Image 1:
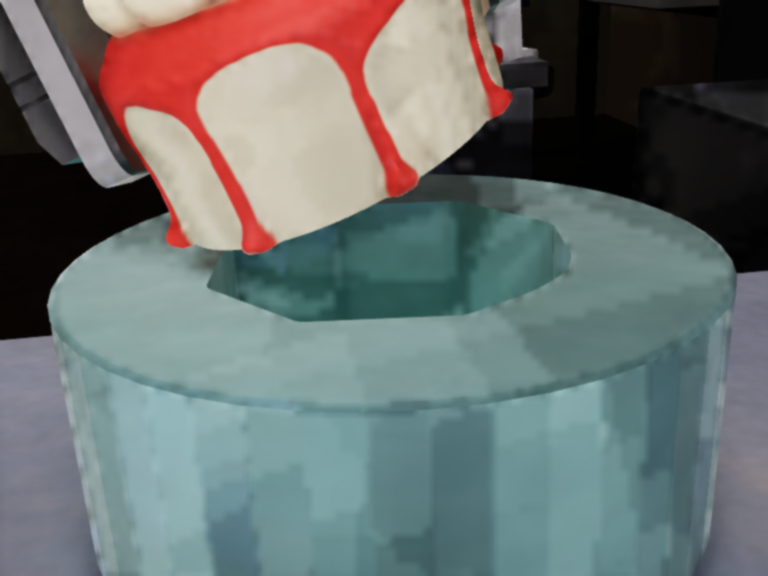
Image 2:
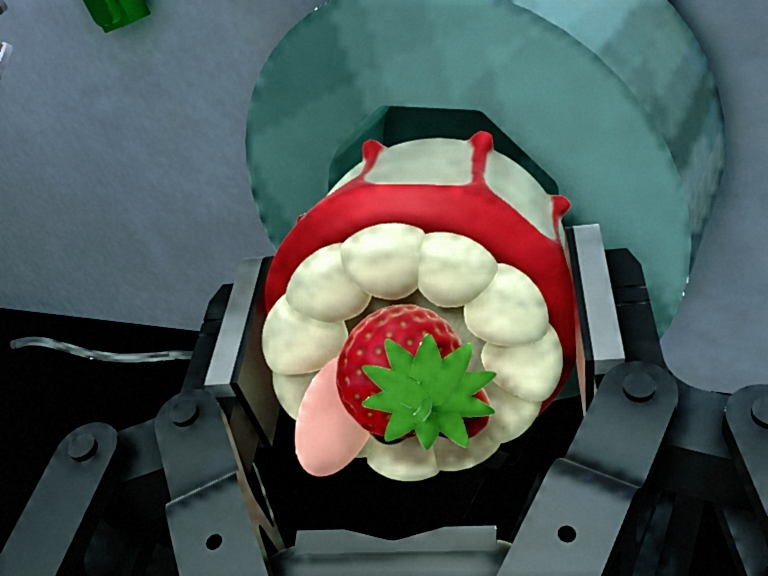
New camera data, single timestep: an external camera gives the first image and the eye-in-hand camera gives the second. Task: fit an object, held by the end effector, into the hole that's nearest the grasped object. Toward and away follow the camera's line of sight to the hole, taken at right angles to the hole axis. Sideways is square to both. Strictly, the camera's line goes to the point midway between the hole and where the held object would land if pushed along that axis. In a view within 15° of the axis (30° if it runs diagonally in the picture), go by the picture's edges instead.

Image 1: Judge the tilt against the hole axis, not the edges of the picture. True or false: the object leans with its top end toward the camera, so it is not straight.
True
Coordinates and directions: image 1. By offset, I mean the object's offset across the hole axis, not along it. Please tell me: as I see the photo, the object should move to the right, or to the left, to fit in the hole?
To the right
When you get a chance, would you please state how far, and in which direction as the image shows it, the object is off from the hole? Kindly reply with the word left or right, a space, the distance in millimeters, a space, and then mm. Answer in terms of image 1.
left 7.9 mm
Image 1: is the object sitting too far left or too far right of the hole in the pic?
too far left
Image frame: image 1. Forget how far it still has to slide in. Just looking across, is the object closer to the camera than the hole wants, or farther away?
closer
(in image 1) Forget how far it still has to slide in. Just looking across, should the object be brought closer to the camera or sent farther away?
farther away
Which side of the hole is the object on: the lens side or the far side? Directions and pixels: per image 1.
the lens side
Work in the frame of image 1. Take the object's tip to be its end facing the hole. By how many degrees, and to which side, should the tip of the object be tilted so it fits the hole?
21° to the left
